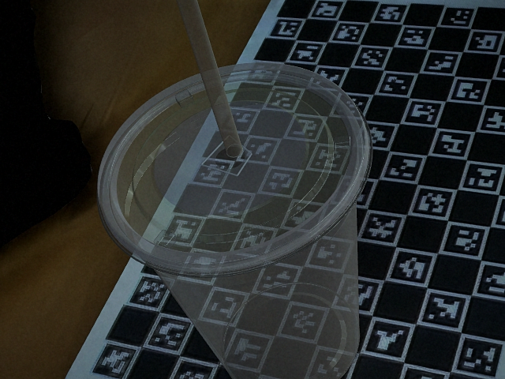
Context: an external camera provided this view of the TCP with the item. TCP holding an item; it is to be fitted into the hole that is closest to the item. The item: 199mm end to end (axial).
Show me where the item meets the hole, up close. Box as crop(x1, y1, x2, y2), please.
crop(170, 80, 290, 200)
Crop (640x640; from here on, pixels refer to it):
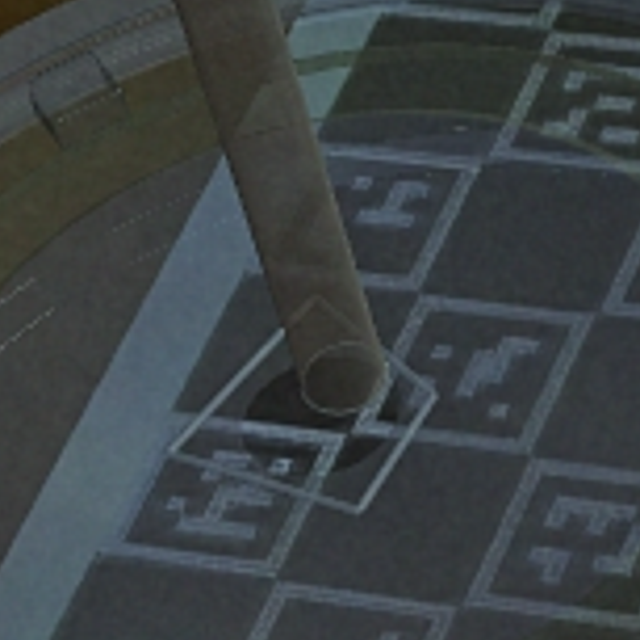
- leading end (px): (344, 379)
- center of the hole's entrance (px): (300, 402)
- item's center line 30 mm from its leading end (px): (253, 90)
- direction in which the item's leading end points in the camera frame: [0.17, 0.56, 0.81]
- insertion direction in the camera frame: [0.20, 0.65, 0.73]
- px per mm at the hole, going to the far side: 10.4
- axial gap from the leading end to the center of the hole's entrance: 4.2 mm
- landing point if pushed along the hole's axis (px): (357, 422)
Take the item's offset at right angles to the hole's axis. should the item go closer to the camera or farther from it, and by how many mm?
farther from the camera, 3.4 mm
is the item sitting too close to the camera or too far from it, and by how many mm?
too close to the camera, 3.4 mm
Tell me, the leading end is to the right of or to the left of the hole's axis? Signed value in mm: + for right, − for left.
+3.3
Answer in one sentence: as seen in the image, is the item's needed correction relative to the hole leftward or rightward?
Its needed correction is leftward.
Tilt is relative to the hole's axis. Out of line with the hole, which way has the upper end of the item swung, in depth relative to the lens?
Toward the lens
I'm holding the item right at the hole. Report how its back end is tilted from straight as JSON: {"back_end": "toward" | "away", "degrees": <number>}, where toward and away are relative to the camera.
{"back_end": "toward", "degrees": 7}
